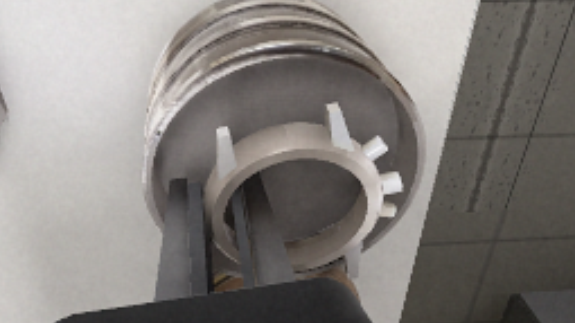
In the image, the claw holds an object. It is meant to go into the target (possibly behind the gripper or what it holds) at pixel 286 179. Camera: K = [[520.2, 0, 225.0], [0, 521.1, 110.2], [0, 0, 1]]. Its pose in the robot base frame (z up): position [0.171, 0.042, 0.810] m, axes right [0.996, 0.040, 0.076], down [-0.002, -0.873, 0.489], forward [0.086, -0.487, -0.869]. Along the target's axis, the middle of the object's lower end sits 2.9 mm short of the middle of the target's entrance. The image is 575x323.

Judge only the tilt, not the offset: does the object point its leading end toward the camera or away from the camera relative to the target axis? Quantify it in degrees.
4° toward

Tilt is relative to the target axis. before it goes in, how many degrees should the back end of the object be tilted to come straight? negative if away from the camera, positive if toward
+4°
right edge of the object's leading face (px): (370, 166)

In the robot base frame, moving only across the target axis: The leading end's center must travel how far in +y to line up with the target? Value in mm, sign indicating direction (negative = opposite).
0.5
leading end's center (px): (288, 189)

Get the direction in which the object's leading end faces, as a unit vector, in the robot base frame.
[-0.01, 0.07, -1.00]
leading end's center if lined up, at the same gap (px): (288, 187)

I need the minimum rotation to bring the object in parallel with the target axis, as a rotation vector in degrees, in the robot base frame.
[-4, -1, 0]

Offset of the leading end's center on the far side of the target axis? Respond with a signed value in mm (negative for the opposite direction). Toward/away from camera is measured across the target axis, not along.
0.5
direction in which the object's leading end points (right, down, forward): [-0.08, -0.55, 0.83]
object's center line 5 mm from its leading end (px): (292, 203)

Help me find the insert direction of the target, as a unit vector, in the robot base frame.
[0.00, 0.00, -1.00]
